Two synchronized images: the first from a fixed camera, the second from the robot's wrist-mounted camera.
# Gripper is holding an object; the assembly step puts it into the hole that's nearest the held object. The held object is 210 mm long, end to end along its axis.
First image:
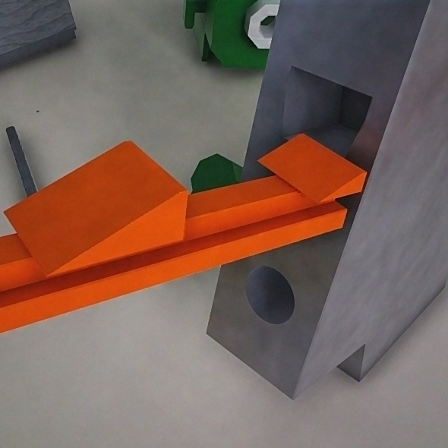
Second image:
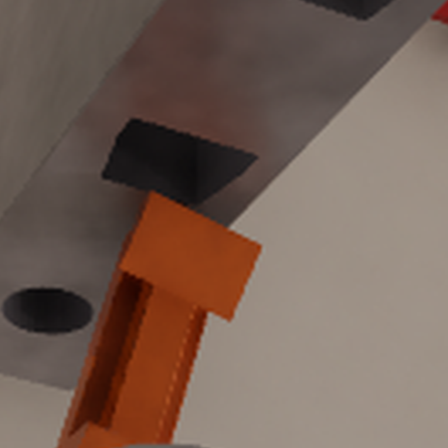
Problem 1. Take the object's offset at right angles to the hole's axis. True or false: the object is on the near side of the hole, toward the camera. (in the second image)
False
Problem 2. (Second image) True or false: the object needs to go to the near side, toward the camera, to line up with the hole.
True
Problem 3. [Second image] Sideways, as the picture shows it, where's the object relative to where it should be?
Too far right
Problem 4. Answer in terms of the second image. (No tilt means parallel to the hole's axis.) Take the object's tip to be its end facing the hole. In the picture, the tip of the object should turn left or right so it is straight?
left
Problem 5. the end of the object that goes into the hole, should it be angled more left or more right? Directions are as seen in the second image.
left
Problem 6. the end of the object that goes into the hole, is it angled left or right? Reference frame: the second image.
right
